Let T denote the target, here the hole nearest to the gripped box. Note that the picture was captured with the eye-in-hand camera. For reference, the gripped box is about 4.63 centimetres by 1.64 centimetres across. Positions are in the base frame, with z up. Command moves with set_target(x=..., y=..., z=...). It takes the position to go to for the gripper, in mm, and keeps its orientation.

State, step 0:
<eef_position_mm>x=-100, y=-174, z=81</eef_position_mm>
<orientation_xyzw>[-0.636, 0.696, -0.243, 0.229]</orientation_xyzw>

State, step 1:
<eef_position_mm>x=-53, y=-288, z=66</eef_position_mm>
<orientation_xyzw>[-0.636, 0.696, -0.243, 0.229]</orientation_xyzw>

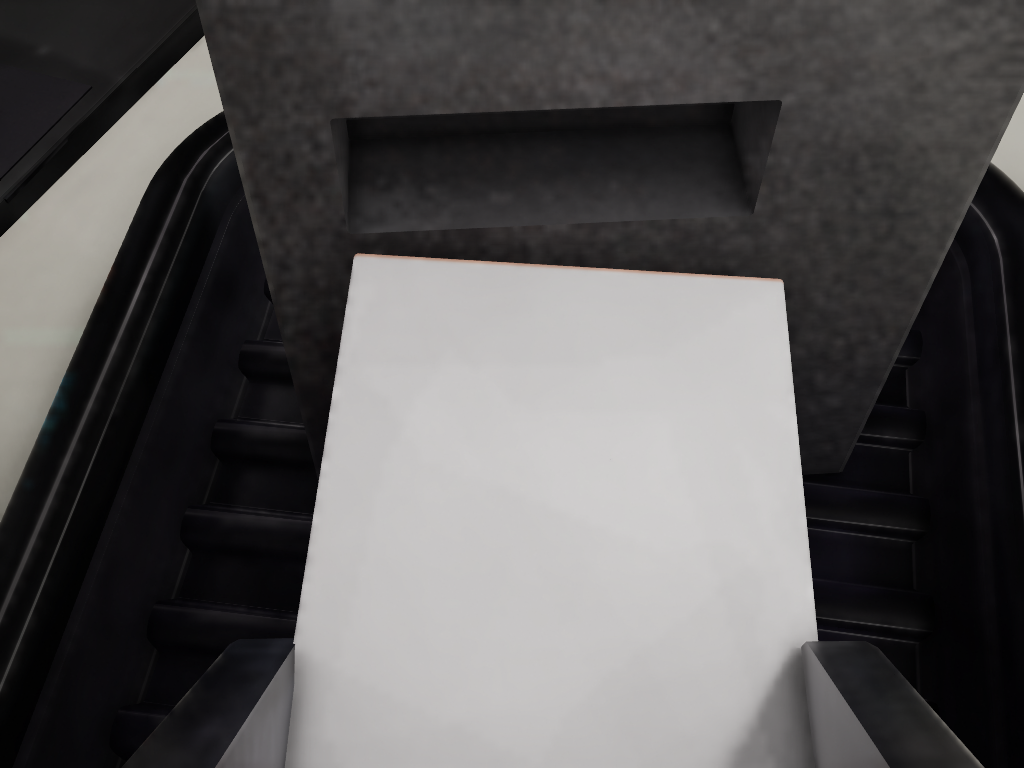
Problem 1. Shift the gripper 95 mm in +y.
set_target(x=-53, y=-193, z=66)
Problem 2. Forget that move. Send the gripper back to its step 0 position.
set_target(x=-100, y=-174, z=81)
